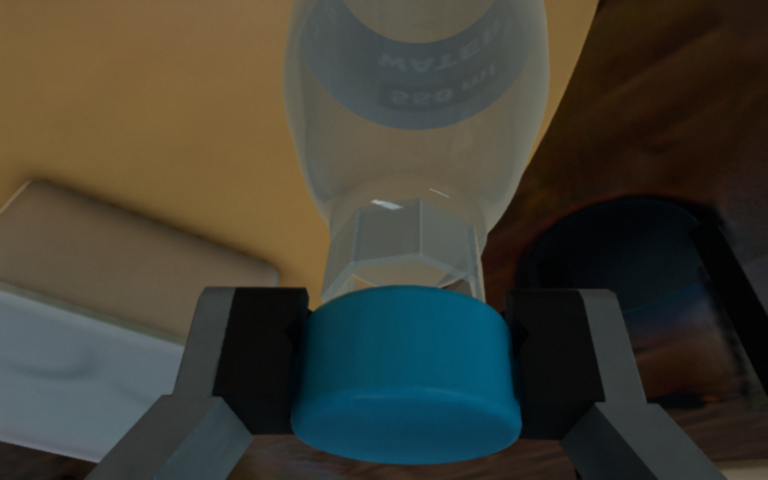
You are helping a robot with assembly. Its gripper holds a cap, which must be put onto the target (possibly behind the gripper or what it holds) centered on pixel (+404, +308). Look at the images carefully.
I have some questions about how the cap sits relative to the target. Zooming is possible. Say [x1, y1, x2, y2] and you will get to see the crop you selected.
[250, 120, 610, 480]
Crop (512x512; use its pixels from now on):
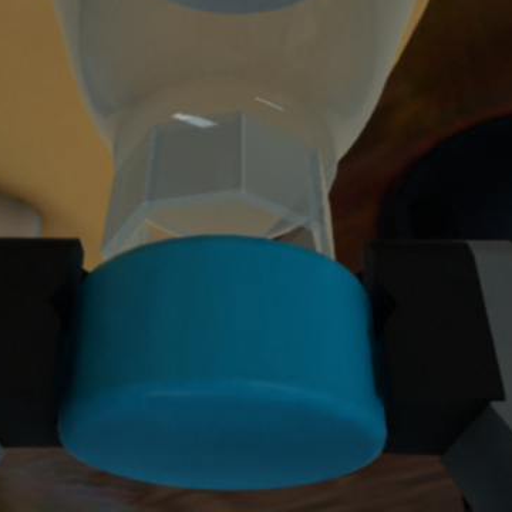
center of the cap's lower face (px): [221, 306]
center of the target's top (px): [219, 268]
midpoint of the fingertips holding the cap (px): [221, 254]
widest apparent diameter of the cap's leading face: 295 px
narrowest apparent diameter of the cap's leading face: 134 px
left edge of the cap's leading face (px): [76, 303]
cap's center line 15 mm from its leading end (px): [220, 451]
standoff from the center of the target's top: 3 mm
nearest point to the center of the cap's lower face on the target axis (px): [218, 294]
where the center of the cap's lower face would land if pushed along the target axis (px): [222, 280]

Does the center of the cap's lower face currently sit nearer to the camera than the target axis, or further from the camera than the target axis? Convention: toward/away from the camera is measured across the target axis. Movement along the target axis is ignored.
further

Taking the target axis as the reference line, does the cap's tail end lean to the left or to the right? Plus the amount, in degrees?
right, 1°

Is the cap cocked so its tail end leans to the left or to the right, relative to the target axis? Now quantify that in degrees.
right, 1°

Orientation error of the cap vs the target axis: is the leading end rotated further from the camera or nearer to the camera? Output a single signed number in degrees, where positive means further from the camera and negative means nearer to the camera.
-7

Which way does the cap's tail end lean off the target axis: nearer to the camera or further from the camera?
further
